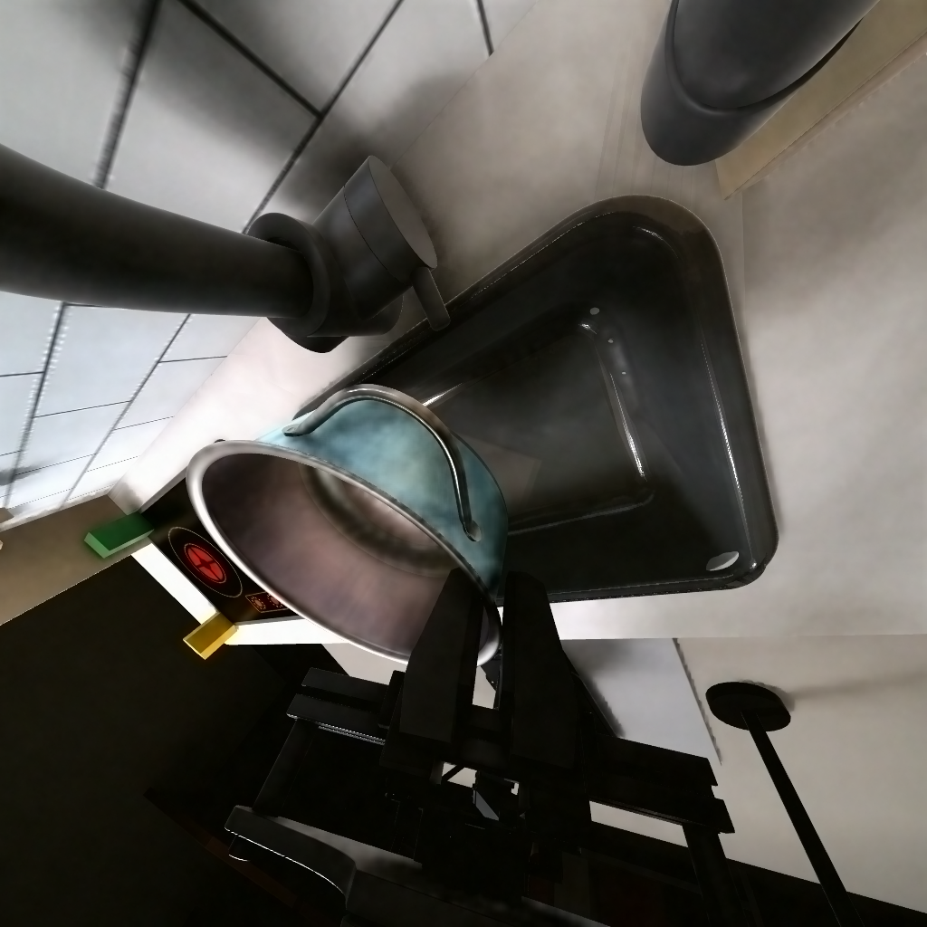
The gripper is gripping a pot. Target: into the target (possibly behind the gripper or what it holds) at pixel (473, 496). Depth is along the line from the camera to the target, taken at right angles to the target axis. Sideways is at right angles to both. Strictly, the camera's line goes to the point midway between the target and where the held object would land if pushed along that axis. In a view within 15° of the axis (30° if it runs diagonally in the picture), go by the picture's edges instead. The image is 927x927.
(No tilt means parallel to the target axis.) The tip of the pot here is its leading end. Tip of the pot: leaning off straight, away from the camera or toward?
Toward
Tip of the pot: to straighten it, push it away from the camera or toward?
Away
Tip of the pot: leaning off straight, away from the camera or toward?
Toward
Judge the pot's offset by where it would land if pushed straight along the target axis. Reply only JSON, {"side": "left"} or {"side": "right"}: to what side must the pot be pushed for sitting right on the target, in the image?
{"side": "right"}
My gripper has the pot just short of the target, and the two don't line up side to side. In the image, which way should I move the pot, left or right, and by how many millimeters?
Right, 31.1 mm
